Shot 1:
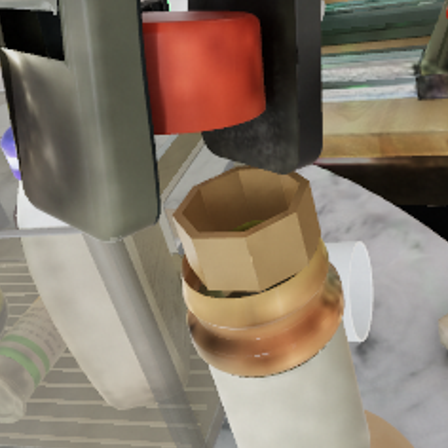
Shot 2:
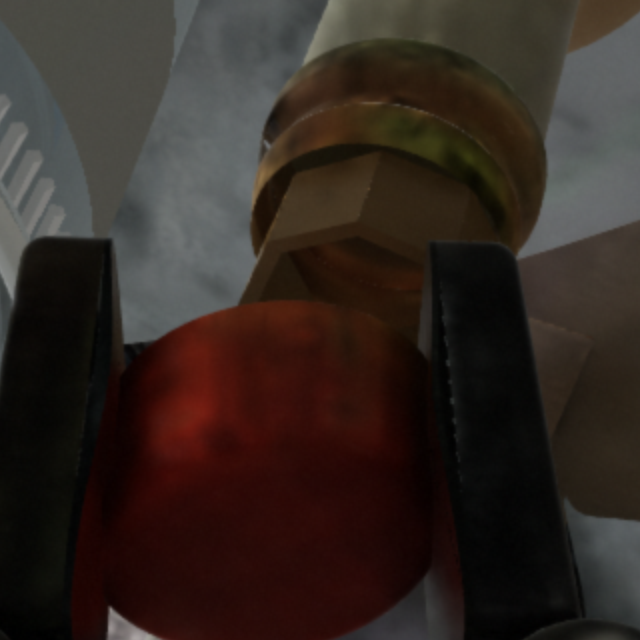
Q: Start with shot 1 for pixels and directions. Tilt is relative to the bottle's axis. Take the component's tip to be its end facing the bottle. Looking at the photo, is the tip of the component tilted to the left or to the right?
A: To the left.
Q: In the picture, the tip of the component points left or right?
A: left
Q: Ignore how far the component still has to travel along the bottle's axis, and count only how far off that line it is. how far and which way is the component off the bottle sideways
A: 4.8 mm left
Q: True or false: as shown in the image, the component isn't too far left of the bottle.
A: False
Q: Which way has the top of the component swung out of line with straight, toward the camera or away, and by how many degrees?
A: Away from the camera, 9°
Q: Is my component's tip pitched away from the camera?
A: No.
